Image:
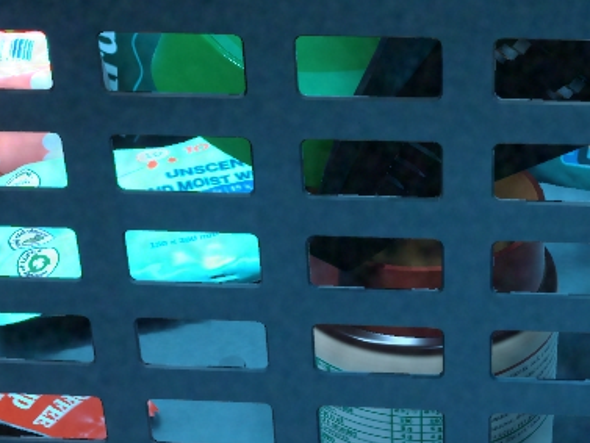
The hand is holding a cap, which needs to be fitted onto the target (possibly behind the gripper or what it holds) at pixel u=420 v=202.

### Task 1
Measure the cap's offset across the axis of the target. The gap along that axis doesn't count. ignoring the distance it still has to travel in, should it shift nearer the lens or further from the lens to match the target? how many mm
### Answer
nearer the lens, 8.5 mm
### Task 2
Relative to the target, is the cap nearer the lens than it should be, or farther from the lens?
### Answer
Farther
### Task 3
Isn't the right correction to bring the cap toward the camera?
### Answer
Yes
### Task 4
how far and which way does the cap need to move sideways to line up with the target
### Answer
30.9 mm right
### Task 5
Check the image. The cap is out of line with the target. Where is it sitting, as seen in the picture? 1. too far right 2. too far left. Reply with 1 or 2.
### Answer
2
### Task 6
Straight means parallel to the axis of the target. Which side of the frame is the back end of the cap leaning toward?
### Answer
Right
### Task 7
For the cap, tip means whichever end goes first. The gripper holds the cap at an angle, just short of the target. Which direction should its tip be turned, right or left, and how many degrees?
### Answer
Right, 22.6 degrees
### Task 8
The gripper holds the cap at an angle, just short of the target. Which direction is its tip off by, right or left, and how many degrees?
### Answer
Left, 22.6 degrees
